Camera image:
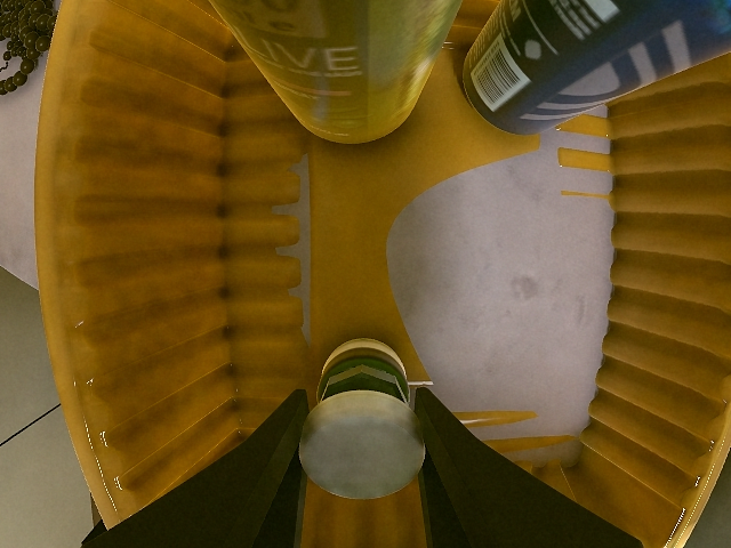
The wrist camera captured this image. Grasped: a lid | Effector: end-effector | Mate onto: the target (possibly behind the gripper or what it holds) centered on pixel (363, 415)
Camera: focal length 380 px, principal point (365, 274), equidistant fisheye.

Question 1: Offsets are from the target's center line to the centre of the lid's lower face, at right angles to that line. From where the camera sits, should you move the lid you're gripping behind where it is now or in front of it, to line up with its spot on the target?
In front

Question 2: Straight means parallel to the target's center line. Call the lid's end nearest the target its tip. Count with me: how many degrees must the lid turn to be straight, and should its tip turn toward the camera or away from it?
9 degrees, away from the camera.

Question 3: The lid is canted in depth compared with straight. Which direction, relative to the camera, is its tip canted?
Toward the camera
